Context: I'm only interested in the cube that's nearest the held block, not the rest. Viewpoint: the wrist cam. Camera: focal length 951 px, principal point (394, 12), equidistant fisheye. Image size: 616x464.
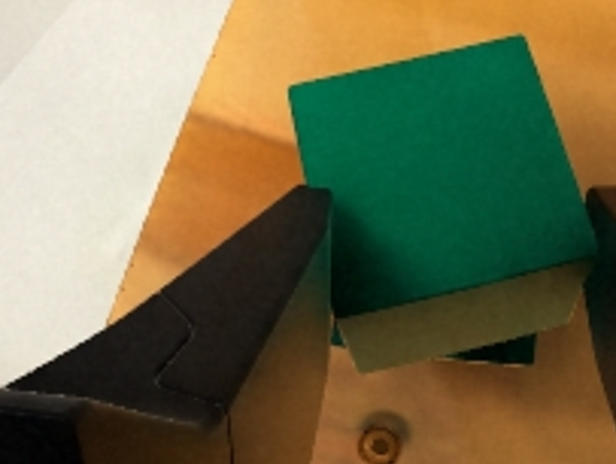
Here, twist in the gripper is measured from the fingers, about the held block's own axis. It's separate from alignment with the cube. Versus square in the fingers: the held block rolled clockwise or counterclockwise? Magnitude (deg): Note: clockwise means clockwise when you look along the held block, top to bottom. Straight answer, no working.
Counterclockwise, 13°
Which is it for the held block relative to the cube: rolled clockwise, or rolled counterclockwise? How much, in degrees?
Counterclockwise, 20°
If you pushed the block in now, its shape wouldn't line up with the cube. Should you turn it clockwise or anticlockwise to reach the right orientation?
Turn it clockwise.
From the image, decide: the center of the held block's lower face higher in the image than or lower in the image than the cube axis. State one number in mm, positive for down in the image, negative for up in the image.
0.1
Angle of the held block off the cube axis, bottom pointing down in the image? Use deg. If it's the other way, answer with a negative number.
13
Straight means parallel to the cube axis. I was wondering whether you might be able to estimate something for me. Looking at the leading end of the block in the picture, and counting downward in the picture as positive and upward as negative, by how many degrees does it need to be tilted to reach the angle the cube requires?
-13°
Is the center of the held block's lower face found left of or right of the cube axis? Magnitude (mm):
Left, 0.5 mm
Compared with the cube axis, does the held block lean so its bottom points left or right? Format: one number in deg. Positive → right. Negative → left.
0
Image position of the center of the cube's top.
(442, 256)
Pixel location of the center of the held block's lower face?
(438, 253)
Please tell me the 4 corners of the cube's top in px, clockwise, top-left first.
(353, 147), (552, 167), (534, 367), (327, 346)
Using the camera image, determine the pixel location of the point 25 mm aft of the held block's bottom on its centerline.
(436, 180)
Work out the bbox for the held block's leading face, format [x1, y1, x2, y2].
[315, 138, 570, 377]
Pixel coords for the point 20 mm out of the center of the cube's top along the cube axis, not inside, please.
(442, 238)
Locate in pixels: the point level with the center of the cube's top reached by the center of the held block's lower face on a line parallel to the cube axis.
(438, 257)
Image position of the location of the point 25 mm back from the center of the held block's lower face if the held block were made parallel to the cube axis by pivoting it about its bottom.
(438, 227)
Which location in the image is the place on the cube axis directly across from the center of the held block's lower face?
(442, 252)
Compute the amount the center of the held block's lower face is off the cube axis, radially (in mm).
0.5 mm
